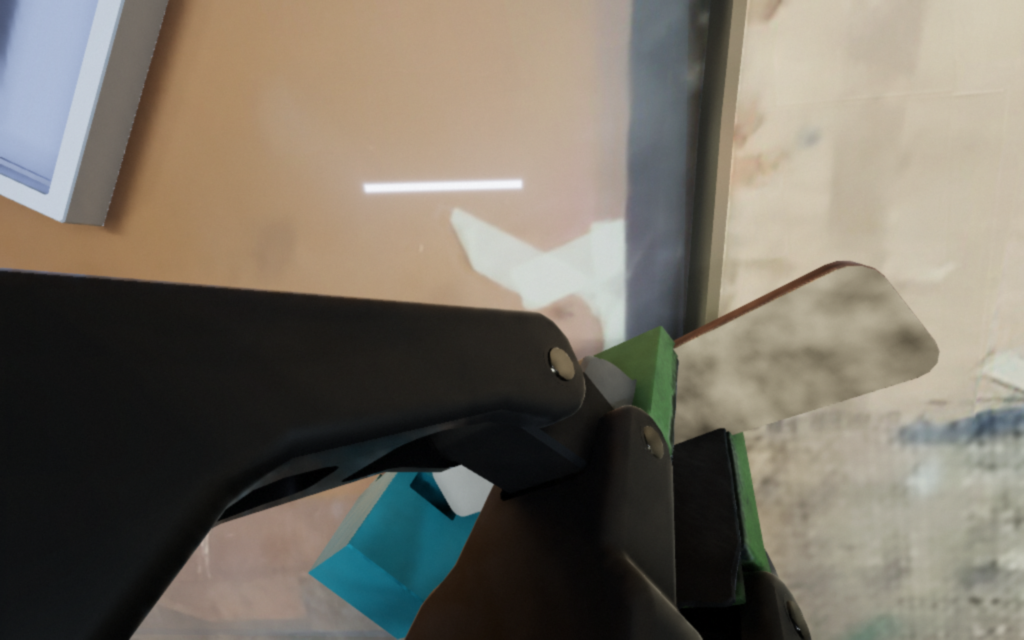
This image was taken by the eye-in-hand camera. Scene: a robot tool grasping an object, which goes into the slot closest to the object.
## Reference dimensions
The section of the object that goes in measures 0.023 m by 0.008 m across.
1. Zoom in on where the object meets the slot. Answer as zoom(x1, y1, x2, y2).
zoom(380, 450, 490, 560)
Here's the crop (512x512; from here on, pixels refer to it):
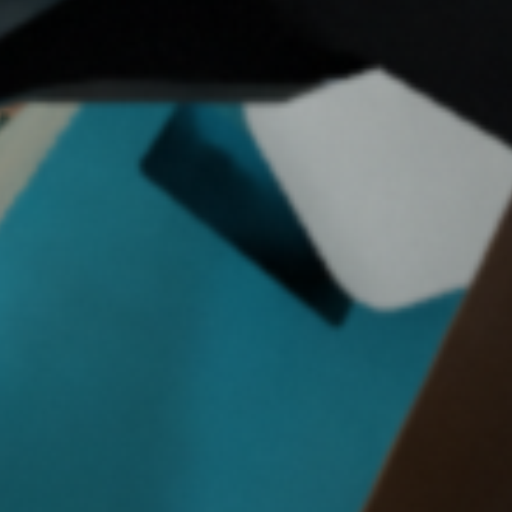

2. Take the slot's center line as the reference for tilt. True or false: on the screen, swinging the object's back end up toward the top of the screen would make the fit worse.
False

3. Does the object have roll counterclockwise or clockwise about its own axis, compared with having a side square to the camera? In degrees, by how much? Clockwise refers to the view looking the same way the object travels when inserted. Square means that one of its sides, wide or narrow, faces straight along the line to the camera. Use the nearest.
18 degrees counterclockwise

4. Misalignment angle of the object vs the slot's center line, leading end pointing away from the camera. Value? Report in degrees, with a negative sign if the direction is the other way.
-1

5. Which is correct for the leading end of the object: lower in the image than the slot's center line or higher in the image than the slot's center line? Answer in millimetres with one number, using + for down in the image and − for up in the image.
+0.5

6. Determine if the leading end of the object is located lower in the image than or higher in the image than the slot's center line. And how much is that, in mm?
0.5 mm lower

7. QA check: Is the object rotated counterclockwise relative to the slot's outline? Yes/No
No

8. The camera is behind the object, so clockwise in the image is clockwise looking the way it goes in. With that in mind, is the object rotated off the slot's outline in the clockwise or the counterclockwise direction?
It's rotated off in the clockwise direction.
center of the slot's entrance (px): [262, 207]
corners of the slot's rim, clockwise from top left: [187, 87], [381, 243], [339, 332], [135, 169]
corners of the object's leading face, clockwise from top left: [229, 103], [291, 52], [405, 249], [347, 309]
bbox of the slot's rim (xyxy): [135, 87, 381, 332]
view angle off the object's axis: 36 degrees
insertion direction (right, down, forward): [-0.60, 0.59, 0.54]
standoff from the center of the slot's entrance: 9.8 mm
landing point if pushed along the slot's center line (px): [265, 212]
